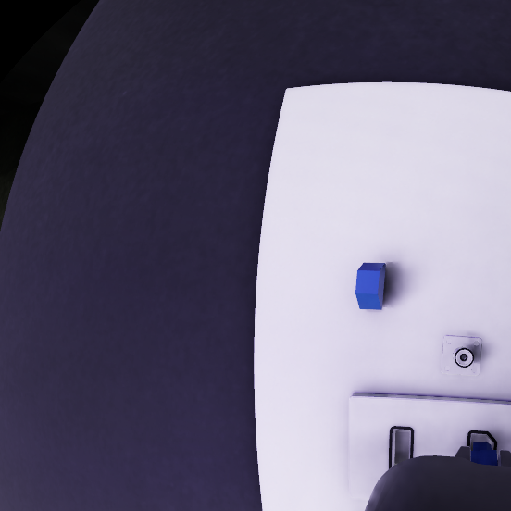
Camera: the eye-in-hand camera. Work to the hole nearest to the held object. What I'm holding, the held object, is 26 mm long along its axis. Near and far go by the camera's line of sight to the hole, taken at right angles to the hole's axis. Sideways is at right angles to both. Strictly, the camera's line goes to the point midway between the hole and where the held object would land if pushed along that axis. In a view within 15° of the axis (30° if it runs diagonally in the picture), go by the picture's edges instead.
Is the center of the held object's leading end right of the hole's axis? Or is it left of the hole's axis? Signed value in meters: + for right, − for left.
0.000

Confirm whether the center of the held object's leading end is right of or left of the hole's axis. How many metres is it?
0.000 m

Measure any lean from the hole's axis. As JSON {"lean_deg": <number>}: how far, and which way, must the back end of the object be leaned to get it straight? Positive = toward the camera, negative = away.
{"lean_deg": 15}

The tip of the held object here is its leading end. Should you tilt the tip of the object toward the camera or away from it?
away
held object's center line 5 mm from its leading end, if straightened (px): (484, 460)
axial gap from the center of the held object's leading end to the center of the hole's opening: 0.005 m
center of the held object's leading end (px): (482, 456)

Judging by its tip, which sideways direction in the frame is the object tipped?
Right
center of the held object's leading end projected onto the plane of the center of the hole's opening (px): (481, 453)
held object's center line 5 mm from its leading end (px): (482, 463)
